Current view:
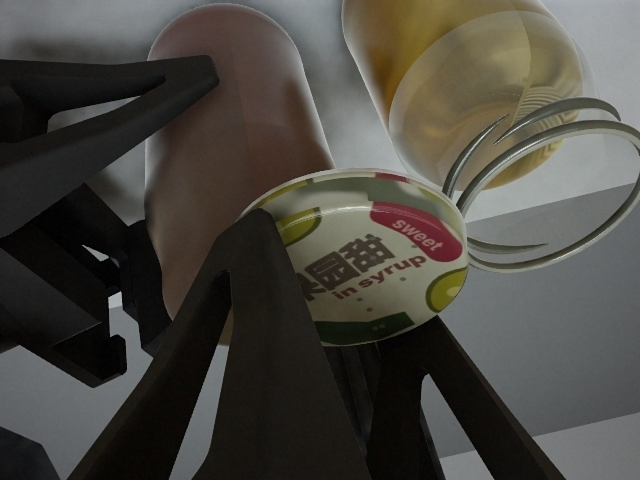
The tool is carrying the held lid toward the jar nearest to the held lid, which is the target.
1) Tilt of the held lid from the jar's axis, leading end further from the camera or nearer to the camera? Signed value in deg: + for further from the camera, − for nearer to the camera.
0
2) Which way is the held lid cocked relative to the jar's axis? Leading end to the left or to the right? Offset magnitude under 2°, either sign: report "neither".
right
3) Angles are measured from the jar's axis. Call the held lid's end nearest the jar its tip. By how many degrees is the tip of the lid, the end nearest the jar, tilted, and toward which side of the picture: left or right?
7° to the right
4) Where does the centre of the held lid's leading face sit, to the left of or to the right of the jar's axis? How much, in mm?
right, 24.0 mm
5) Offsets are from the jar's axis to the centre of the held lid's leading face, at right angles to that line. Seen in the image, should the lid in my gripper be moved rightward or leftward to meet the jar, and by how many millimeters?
Leftward, 24.0 mm
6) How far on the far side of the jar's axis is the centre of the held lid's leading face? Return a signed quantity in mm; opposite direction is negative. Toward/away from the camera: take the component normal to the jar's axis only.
-22.4
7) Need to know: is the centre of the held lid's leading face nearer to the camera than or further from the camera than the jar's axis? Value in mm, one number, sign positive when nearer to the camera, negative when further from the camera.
22.4
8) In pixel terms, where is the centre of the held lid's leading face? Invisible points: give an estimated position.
(345, 254)
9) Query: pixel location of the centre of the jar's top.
(261, 302)
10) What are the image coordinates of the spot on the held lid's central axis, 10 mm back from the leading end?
(349, 288)
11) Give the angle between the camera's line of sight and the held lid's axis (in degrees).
52°
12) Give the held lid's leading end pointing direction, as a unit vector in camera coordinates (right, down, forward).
[-0.08, -0.76, 0.64]
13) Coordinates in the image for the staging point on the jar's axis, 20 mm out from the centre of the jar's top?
(271, 365)
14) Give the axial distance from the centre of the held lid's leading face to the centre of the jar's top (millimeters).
7.6 mm
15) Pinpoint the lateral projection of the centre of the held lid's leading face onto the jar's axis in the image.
(264, 325)
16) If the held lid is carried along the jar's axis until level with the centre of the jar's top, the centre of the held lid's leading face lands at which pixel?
(338, 232)
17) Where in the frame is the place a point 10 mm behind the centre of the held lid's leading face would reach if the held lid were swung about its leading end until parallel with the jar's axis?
(354, 287)
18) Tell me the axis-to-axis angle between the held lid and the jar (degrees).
7°
